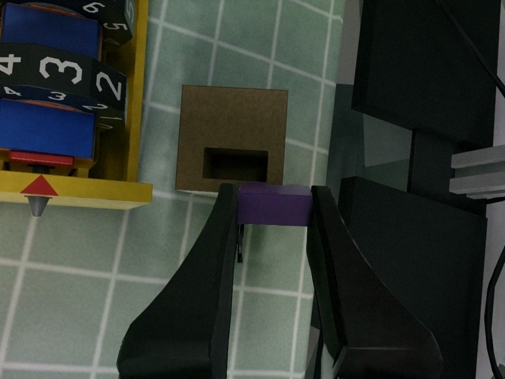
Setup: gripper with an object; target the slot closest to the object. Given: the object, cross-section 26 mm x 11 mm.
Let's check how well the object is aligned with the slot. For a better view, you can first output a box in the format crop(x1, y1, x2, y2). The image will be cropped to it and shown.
crop(150, 20, 430, 300)
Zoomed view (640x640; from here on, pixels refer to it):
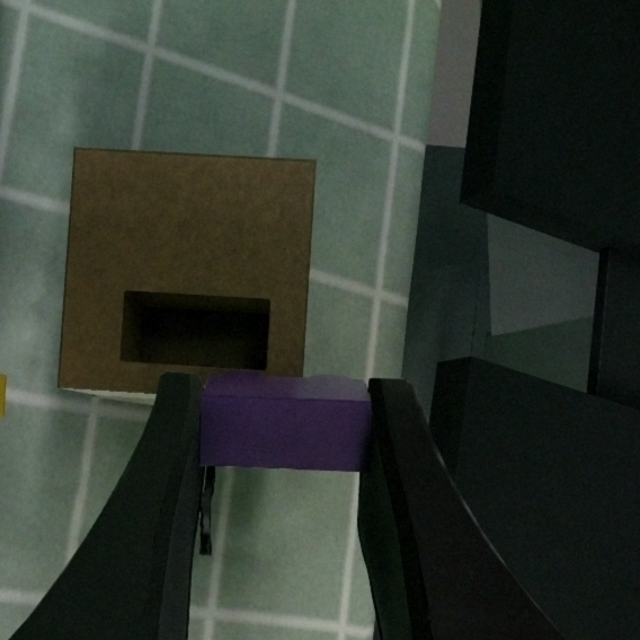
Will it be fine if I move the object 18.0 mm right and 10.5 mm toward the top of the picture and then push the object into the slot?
No. That move goes the wrong way. Tilt the object's back end 12.0° toward the top of the picture, pivoting on its leading end. Move the object 18.0 mm left and 10.5 mm toward the top of the picture. Then guide it straight in.
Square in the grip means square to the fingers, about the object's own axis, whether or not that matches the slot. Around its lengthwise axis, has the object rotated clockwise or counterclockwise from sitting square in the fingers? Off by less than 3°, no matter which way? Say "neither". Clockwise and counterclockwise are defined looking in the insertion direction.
neither
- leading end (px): (285, 382)
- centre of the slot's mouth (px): (195, 330)
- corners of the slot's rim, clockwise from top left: (124, 290), (270, 298), (266, 370), (119, 361)
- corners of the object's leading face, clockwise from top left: (224, 369), (348, 374), (347, 394), (224, 390)
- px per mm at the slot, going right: 5.0
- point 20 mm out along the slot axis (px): (186, 319)
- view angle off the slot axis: 7.1°
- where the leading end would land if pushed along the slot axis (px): (285, 382)
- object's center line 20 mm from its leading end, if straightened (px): (286, 377)
